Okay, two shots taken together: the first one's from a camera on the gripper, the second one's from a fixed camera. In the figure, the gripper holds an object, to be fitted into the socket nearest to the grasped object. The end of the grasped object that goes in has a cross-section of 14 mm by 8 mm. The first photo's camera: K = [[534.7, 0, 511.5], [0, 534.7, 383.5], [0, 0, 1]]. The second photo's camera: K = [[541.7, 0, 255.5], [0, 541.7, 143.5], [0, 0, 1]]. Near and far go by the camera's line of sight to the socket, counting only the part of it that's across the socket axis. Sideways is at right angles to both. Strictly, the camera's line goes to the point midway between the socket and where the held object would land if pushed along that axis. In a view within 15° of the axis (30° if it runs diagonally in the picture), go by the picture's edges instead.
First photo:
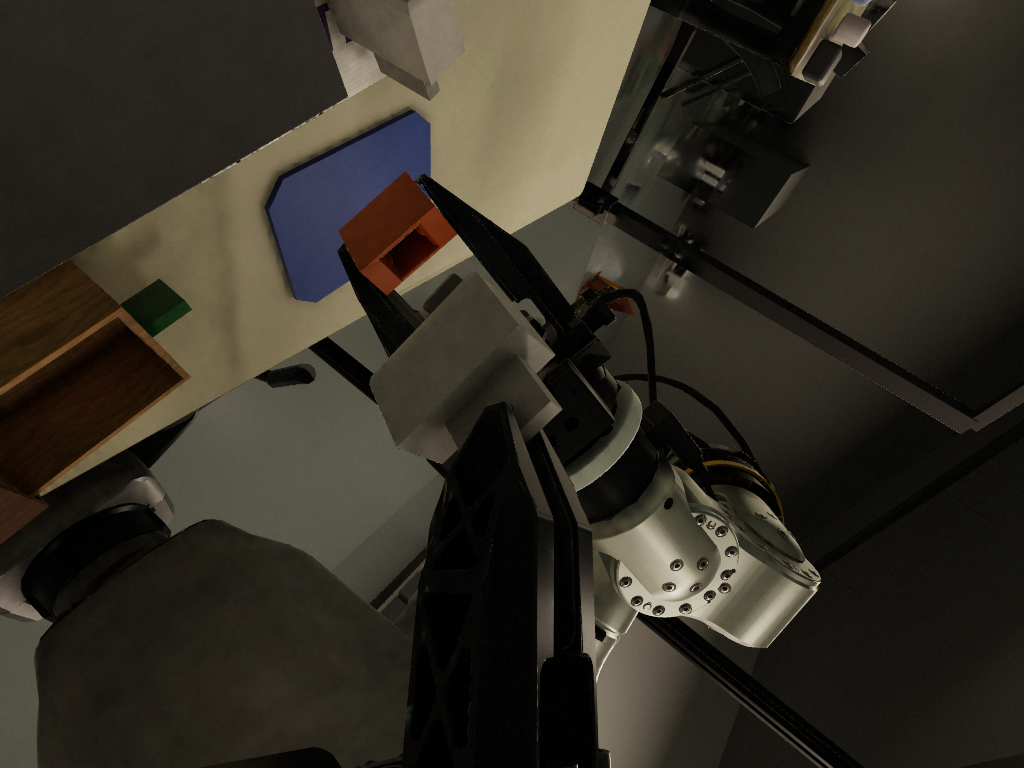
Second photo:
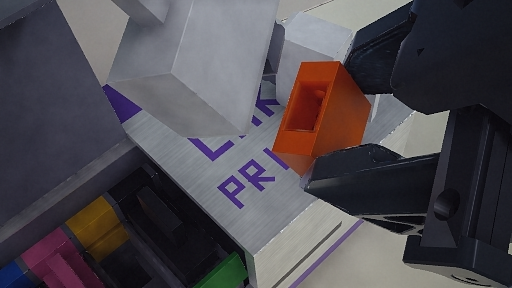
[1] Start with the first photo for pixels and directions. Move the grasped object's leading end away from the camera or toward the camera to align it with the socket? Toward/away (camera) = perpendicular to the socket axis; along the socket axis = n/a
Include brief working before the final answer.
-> The first photo: leading end at (443, 291), socket at (410, 252)
The second photo: leading end at (273, 58), socket at (306, 105)
Let g be the gap along the axis, d the offset away from the first photo's camera, and s the offset to the right in the first photo
s ≈ 2.0 mm
In the first photo it looks 14.6 mm out along the axis: 0.55 g + 0.83 d - 0.01 s = 14.6
In the second photo it looks 15.4 mm out along the axis: 0.66 g - 0.67 d + 0.34 s = 15.4
Solving: g = 24.0 mm, d = 1.7 mm
Answer: toward

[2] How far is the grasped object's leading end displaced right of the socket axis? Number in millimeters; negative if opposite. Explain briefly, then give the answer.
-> Leading end at (443, 291), socket at (410, 252)
Gap along the axis ≈ 24.1 mm
Pushed straight in, it lands at (417, 252)
Its miss has a component of 6.0 px right
Scale that way ≈ 3.04 px/mm
Offset = 6.0 / 3.04 = 2.0 mm
Answer: 2.0

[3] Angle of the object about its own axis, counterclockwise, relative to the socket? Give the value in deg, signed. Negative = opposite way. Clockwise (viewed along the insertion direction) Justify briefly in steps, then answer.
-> Across its leading end, its midline runs from (429, 305) to (457, 276)
Matched to the socket, that would run from (427, 304) to (458, 277)
So it's rolled about 7° counterclockwise
Answer: 7

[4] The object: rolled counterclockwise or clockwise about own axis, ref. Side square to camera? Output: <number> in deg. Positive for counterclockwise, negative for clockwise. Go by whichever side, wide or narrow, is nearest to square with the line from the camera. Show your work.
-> Across its leading end, its midline runs from (429, 305) to (457, 276)
Square to the camera, that would run from (426, 302) to (460, 279)
So it's rolled about 15° counterclockwise
Answer: 15
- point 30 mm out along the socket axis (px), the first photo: (442, 302)
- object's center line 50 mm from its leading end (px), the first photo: (518, 400)
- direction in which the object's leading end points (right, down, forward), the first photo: [-0.44, -0.64, 0.63]
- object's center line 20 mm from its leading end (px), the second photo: (232, 13)
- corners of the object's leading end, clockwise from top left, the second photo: (267, 40), (287, 37), (279, 76), (258, 79)
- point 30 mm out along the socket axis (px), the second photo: (254, 51)
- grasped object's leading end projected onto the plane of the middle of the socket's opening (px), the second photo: (313, 101)
